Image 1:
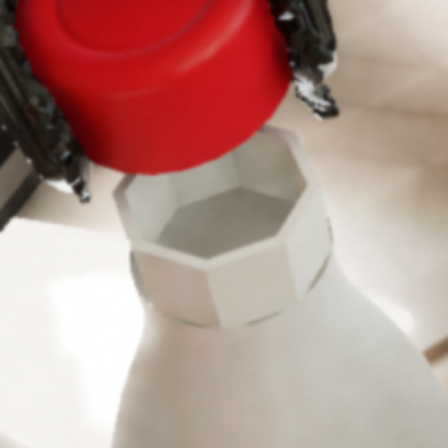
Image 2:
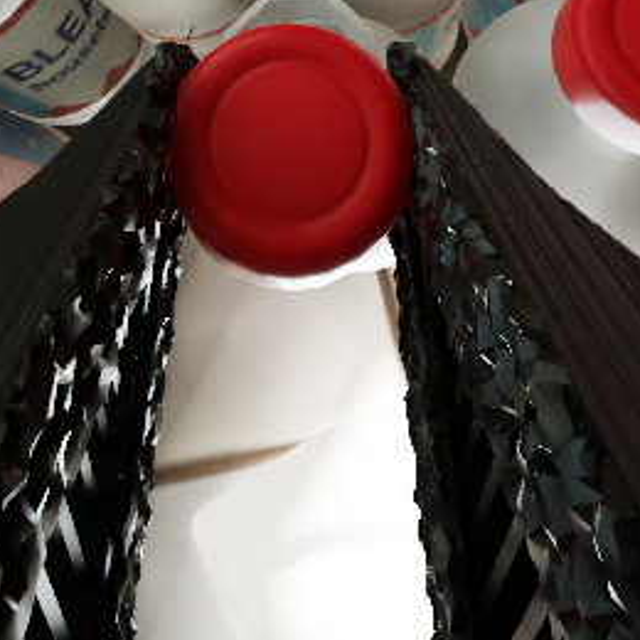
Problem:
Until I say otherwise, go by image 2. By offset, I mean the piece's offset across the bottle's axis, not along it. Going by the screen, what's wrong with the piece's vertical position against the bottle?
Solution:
It's low
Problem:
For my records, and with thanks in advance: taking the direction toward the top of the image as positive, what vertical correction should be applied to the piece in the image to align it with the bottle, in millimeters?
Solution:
+14.5 mm
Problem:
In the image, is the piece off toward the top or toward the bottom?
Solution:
Bottom
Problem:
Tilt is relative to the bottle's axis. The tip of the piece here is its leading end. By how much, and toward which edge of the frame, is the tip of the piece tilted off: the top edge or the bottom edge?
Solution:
4° toward the bottom edge
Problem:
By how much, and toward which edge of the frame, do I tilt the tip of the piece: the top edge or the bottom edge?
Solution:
4° toward the top edge
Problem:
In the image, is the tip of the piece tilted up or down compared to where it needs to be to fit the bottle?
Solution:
down
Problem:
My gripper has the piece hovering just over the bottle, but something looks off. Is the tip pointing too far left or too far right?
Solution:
Too far left.
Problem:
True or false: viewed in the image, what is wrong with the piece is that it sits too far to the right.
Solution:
False
